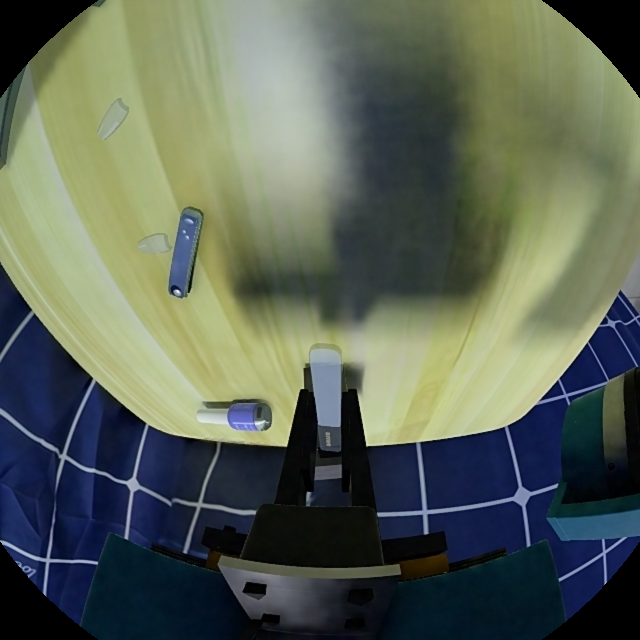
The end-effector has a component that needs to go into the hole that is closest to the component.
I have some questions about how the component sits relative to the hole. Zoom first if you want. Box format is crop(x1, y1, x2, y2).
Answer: crop(270, 390, 370, 490)
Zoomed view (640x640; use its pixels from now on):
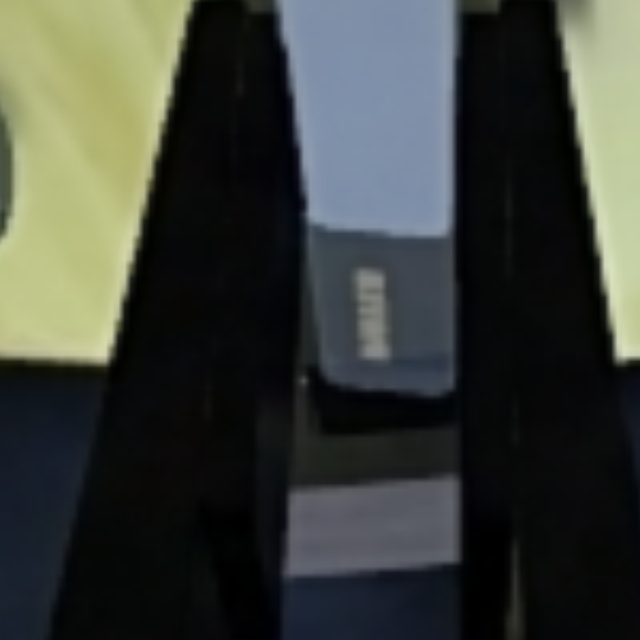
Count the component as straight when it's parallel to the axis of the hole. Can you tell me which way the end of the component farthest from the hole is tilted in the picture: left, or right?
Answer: Right
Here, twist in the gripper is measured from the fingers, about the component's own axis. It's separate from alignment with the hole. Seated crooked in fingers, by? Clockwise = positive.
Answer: +7°
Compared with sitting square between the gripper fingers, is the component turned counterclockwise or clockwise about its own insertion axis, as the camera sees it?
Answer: Clockwise
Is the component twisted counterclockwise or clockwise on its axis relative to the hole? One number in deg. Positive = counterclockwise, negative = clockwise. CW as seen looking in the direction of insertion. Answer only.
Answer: -12
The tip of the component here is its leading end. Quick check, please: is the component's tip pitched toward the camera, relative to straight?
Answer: Yes
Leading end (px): (390, 378)
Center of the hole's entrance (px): (393, 395)
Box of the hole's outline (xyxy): [303, 350, 485, 438]
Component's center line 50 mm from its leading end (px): (374, 99)
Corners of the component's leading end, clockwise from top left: (328, 359), (455, 372), (452, 397), (324, 384)
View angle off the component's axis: 25°
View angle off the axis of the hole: 17°
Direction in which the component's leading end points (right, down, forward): [0.05, 0.79, 0.61]
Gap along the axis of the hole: 5 mm
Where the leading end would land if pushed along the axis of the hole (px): (392, 393)
